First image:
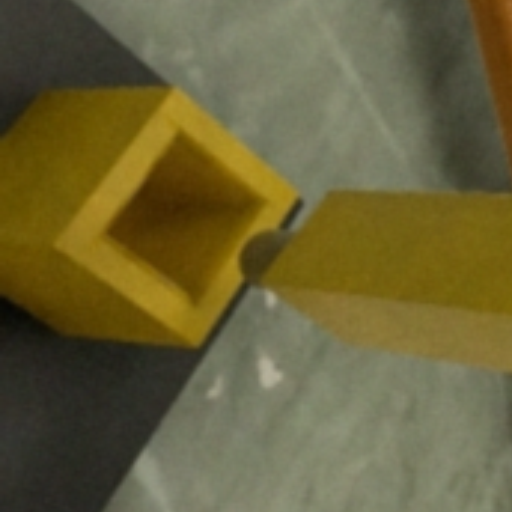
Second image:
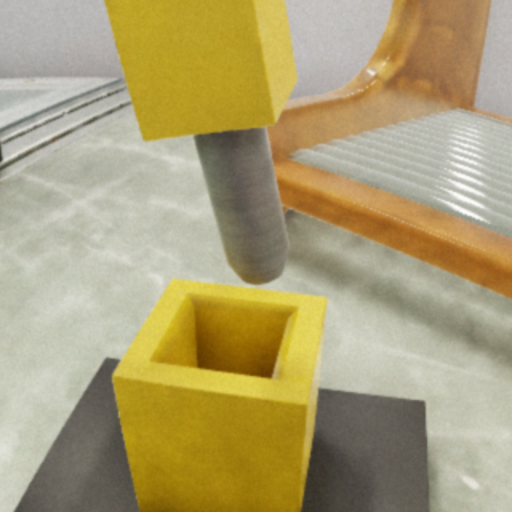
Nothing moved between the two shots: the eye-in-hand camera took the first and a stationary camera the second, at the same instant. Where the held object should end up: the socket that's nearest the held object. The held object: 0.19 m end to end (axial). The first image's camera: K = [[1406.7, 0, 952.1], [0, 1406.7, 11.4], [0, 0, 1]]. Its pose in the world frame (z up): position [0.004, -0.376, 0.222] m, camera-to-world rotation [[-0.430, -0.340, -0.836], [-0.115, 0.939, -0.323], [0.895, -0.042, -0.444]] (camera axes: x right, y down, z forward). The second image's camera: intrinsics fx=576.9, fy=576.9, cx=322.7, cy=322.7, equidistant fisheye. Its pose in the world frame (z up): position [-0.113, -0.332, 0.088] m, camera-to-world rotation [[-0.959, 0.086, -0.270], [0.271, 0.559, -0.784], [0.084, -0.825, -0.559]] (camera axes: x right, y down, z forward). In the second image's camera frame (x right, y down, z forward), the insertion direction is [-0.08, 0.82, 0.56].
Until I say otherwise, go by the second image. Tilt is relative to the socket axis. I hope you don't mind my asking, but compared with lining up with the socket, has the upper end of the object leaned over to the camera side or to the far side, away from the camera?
Camera side
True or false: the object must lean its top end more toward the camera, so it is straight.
False
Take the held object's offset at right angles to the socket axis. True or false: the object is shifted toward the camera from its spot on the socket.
True
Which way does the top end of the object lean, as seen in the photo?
Left
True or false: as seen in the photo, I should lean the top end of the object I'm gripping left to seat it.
False
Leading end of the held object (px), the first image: (259, 258)
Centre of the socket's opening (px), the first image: (187, 217)
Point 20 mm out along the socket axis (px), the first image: (286, 221)
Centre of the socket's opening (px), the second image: (229, 331)
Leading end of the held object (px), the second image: (262, 272)
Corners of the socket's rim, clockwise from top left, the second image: (189, 294), (295, 307), (277, 376), (154, 359)
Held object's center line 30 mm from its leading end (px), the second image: (209, 38)
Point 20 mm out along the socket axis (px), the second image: (229, 201)
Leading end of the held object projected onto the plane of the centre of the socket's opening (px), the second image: (260, 348)
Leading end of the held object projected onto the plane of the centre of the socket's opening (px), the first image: (201, 255)
